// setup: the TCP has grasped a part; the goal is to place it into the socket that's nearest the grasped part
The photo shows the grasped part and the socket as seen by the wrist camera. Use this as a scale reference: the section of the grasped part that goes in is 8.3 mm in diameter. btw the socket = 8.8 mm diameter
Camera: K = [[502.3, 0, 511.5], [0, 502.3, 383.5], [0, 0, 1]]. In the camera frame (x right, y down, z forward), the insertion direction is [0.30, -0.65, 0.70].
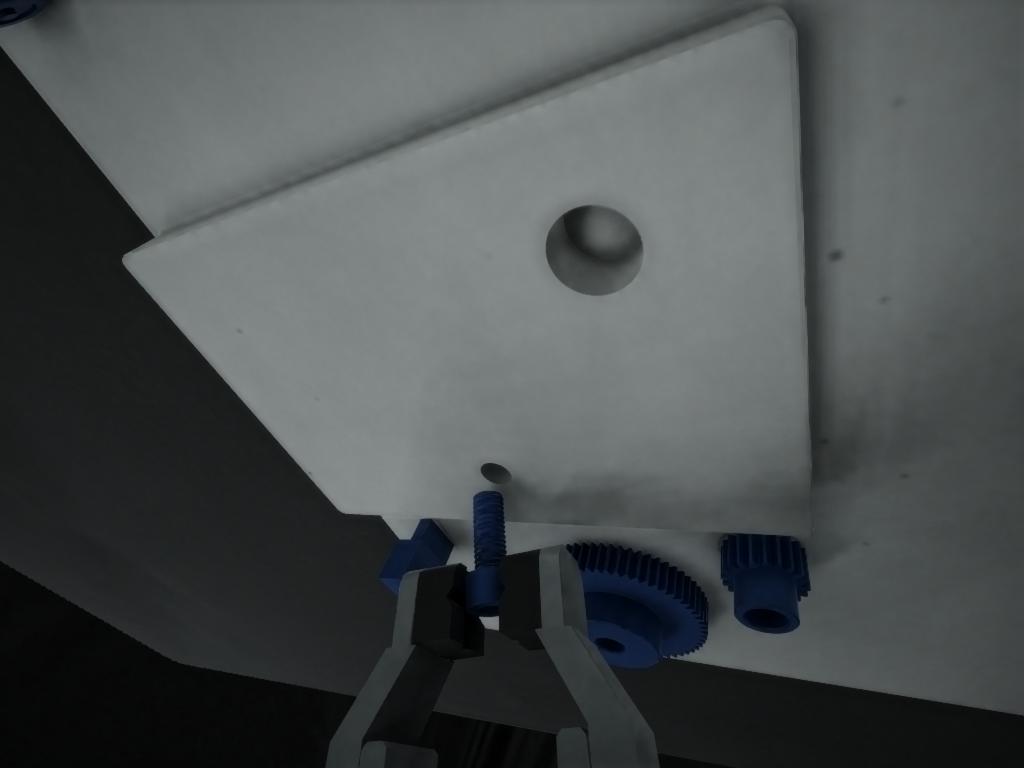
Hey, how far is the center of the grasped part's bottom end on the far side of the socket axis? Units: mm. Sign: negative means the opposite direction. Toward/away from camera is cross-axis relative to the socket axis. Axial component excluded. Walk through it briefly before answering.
Leading end at (488, 497), socket at (495, 474)
Gap along the axis ≈ 6.7 mm
Pushed straight in, it lands at (496, 478)
Its miss has a component of 3.3 px to the far side
Scale that way ≈ 2.05 px/mm
Offset = 3.3 / 2.05 = 1.6 mm
=> +1.6
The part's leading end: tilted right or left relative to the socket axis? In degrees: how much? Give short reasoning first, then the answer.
Leading end at (488, 497)
20 mm back along its center line: (492, 572)
If it were straight, that would be at (460, 564)
The difference has a component of 32.5 px right
At about 4.12 px/mm, that's 32.5 / 4.12 = 7.9 mm
Its rear end leans asin(7.9 / 20) = 23° that way, so its leading end points left
=> 23° left
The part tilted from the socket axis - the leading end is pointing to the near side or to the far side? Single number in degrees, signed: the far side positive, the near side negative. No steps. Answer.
-3
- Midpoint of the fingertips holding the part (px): (491, 561)
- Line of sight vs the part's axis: 64°
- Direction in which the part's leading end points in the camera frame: [-0.08, -0.78, 0.63]
